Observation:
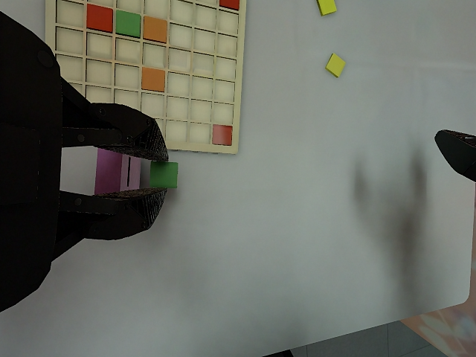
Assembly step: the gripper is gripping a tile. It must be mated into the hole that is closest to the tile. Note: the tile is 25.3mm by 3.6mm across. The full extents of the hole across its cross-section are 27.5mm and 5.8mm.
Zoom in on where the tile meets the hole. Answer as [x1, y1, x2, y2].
[80, 120, 180, 220]
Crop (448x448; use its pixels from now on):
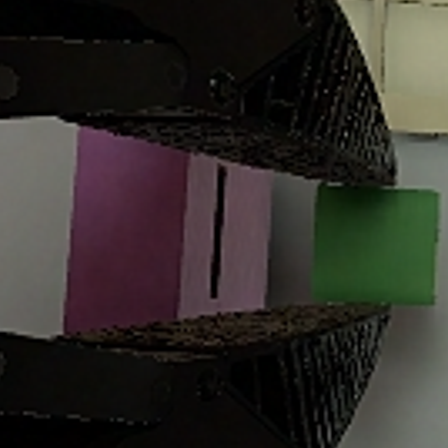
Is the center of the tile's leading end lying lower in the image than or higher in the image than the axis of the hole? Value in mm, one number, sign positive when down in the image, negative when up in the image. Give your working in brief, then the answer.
Leading end at (315, 242), hole at (218, 231)
Gap along the axis ≈ 22.1 mm
Pushed straight in, it lands at (202, 237)
Its miss has a component of 6.0 px down in the image
Scale that way ≈ 4.61 px/mm
Offset = 6.0 / 4.61 = 1.3 mm
Answer: 1.3
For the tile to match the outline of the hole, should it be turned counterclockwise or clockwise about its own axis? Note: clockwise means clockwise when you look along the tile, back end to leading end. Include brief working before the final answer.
Across its leading end, its midline runs from (313, 300) to (318, 183)
Matched to the hole, that would run from (311, 300) to (320, 184)
So it's rolled about 5° counterclockwise
Answer: clockwise
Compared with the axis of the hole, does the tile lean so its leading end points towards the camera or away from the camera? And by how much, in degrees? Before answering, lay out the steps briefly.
If it were straight, the tile would be seen about 80° from end-on
It's seen about 76° from end-on
Its back end leans 80 - 76 = 4° towards the camera, so its leading end points away from the camera
Answer: away, 4°
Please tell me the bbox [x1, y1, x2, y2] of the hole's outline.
[210, 168, 225, 293]
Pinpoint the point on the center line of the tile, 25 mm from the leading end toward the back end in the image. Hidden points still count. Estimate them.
(435, 248)
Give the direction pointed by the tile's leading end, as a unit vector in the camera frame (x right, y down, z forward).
[-0.99, -0.05, -0.16]
